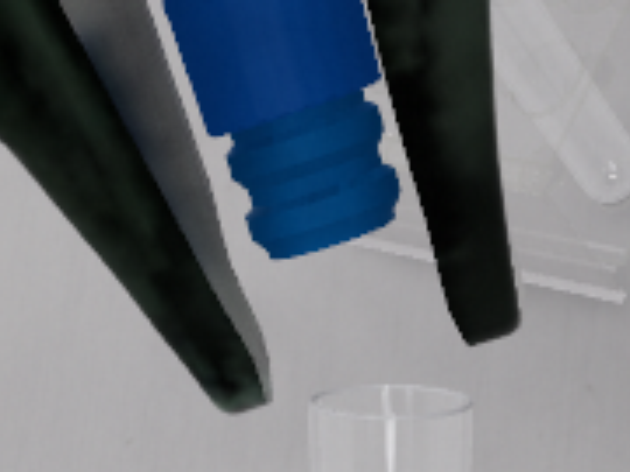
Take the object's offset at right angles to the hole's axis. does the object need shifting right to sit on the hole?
yes
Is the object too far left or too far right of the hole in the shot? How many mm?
Left, 3.9 mm
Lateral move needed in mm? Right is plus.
3.9 mm
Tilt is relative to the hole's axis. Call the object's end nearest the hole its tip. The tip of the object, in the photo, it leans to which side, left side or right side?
right
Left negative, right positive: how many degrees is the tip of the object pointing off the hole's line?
16°
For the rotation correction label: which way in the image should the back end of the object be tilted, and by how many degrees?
Right, 16°
